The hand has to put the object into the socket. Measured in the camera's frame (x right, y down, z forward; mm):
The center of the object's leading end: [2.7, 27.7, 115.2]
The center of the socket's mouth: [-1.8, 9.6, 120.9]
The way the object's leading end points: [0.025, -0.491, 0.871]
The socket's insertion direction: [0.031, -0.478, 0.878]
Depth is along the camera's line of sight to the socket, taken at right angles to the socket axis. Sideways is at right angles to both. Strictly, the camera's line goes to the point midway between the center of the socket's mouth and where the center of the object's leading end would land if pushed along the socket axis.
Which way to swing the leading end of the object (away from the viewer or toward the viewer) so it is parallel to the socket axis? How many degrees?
1° away
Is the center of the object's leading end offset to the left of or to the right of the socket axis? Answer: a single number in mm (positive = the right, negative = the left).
5.4
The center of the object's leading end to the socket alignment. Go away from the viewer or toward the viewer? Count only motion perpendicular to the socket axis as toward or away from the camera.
Toward
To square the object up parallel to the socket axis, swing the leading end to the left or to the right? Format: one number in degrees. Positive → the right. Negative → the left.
0
